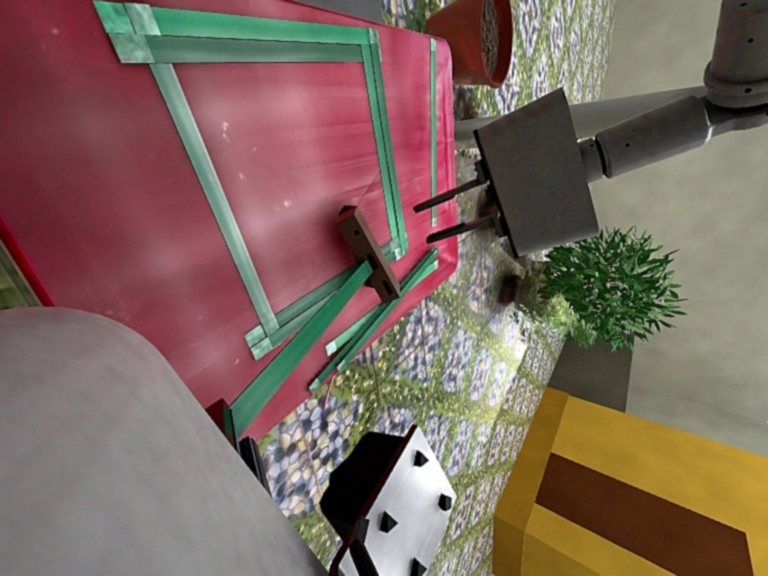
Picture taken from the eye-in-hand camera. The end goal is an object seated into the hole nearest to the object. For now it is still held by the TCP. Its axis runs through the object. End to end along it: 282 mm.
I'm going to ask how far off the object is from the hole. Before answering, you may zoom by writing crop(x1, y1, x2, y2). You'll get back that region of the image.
crop(320, 240, 420, 340)
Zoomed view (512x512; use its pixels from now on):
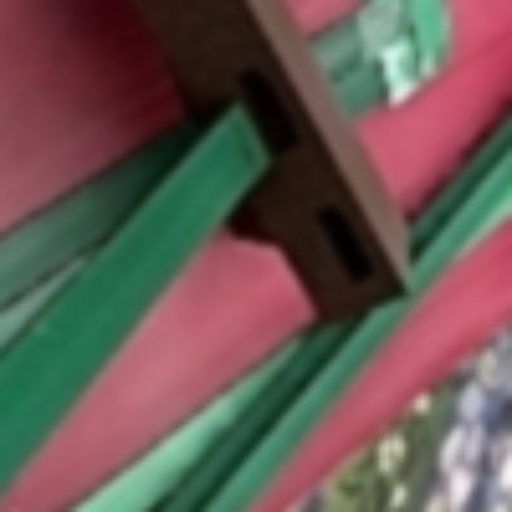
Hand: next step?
Swing the object's rear end 14° right, pivoting on its leading end. Move the object 2.9 mm right and 5.2 mm toward the camera. Then guide it straight in.
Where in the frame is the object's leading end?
[253, 132]
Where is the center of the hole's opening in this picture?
[270, 108]
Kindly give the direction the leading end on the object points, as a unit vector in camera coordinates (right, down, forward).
[0.26, -0.40, 0.88]
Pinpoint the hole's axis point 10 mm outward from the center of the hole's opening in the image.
[267, 127]
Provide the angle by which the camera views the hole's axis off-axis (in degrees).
23°
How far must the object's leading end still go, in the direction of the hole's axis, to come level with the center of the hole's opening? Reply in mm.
Unclear at this size: probably 0 to 15 mm. A closer look would settle it.
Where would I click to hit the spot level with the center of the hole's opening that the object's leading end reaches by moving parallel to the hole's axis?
[254, 128]
